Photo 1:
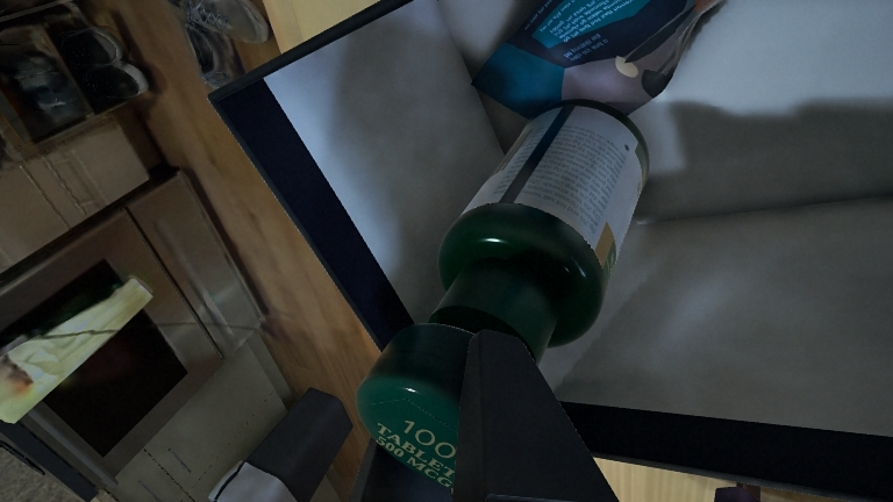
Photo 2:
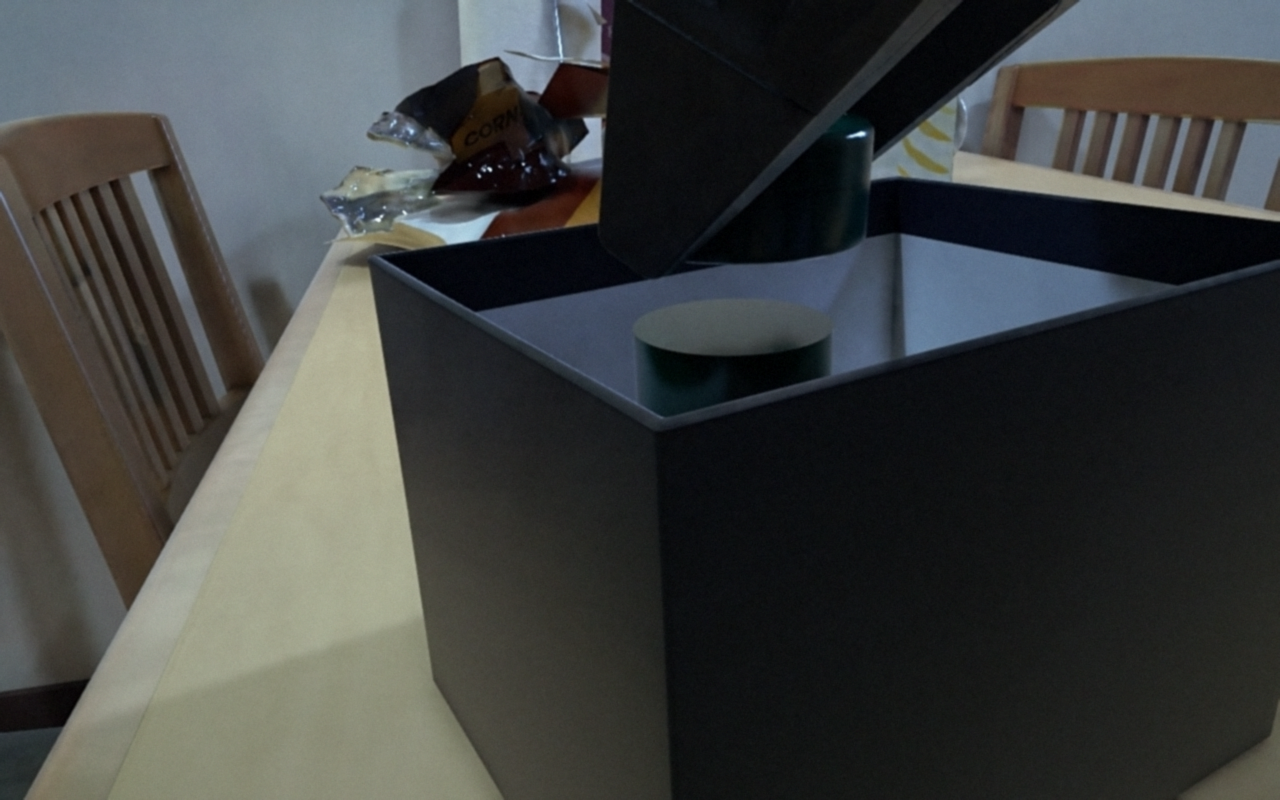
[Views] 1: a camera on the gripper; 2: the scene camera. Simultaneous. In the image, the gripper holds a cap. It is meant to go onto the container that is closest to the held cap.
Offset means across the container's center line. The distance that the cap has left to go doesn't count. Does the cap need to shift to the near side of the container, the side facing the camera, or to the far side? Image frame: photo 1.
far
